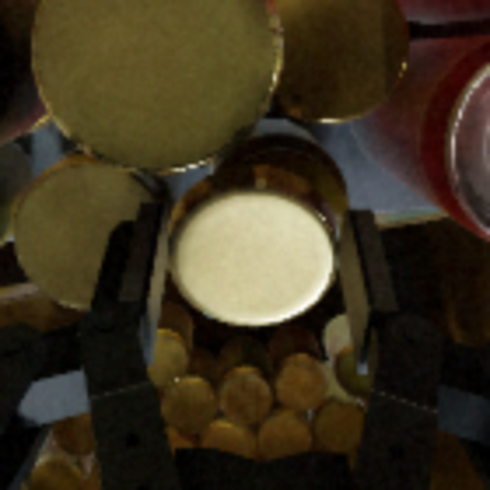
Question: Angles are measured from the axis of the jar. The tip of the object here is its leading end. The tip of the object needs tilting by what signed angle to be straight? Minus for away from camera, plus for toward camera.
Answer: -17°
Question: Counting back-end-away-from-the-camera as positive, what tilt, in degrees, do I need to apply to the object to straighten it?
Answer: -17 degrees
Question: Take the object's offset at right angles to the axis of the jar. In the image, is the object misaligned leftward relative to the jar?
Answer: Yes
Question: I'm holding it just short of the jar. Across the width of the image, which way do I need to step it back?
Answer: To the right.
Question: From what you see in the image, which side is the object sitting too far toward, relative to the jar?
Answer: The left
